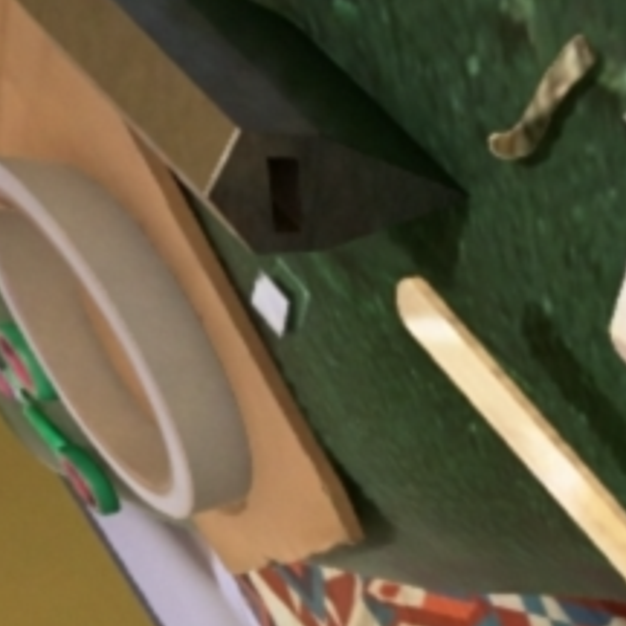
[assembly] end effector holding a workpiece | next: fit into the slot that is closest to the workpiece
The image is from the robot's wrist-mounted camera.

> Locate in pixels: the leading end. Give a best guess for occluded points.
(403, 290)

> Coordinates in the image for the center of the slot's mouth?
(286, 196)

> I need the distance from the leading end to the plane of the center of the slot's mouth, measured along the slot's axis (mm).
20.0

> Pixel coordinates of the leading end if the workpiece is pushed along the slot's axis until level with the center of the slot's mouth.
(321, 206)

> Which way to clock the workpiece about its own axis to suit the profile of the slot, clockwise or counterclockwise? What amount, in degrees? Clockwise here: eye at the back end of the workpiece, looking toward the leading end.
2° clockwise

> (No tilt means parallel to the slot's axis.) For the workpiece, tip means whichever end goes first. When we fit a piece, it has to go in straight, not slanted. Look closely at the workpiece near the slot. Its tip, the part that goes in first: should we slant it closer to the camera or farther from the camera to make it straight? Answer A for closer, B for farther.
B

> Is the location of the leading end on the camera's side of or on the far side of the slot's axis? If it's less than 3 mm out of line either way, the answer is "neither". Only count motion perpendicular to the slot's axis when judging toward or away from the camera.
far side

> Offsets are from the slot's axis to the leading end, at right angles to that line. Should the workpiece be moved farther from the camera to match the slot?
No
